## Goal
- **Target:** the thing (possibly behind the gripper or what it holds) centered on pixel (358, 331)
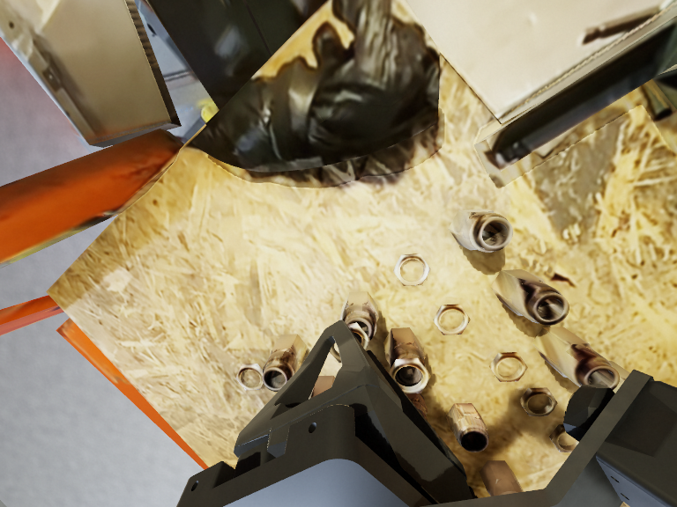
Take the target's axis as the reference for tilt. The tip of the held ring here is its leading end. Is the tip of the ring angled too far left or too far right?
Too far left

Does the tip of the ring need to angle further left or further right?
Further right

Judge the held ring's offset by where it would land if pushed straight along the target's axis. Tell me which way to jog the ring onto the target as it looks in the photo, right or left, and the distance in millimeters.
Right, 6.8 millimeters

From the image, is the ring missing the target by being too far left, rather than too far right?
Yes

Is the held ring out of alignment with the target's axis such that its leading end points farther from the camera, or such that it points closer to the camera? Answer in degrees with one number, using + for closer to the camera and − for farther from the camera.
2.2

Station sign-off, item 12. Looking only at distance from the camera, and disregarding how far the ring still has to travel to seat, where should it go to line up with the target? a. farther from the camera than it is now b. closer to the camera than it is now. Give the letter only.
b

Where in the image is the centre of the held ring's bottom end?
(347, 341)

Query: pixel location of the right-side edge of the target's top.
(374, 332)

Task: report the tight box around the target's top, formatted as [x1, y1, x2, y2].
[343, 316, 374, 345]

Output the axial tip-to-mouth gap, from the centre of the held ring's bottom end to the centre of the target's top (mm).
9.2

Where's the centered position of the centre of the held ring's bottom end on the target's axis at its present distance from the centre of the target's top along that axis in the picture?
(358, 338)

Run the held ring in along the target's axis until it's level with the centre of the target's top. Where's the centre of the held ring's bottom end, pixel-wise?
(348, 334)
